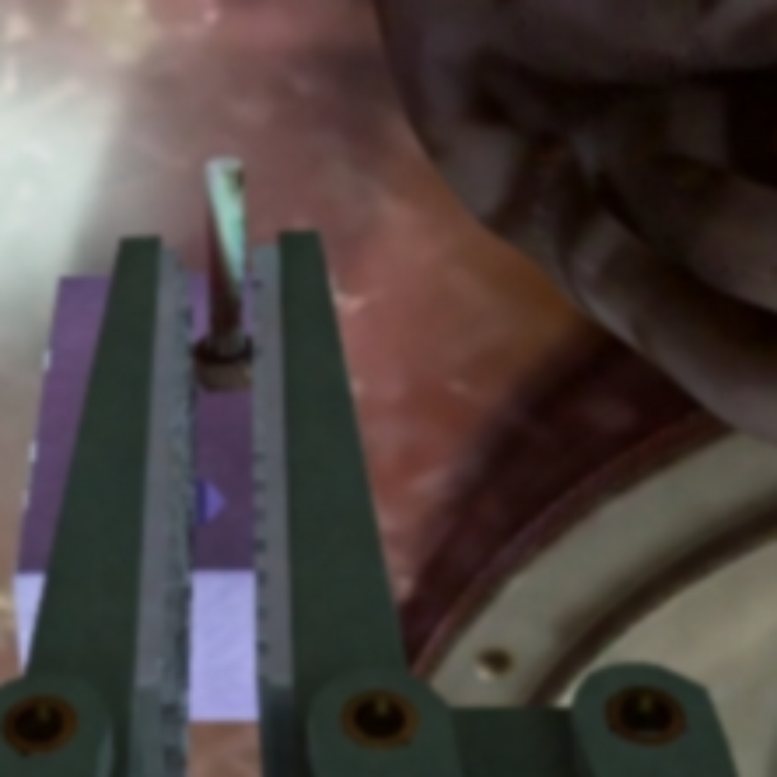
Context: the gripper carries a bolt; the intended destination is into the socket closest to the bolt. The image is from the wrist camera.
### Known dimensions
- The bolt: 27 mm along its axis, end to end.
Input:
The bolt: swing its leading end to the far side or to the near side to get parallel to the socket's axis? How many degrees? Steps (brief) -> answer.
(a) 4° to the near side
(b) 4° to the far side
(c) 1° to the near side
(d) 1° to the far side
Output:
If it were straight, the bolt would be seen about 57° from end-on
It's seen about 61° from end-on
Its back end leans 61 - 57 = 4° to the far side, so its leading end points to the near side
So: b

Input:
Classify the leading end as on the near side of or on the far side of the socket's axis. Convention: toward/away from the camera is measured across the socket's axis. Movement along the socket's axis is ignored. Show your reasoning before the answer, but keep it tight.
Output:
Leading end at (226, 377), socket at (184, 502)
Gap along the axis ≈ 19.4 mm
Pushed straight in, it lands at (230, 512)
Its miss has a component of 11.9 px to the near side
Scale that way ≈ 5.02 px/mm
Offset = 11.9 / 5.02 = 2.4 mm
So: near side
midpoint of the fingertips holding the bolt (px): (224, 333)
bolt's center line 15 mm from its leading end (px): (221, 260)
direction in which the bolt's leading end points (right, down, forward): [0.06, 0.91, 0.40]
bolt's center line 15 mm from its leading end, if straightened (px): (222, 264)
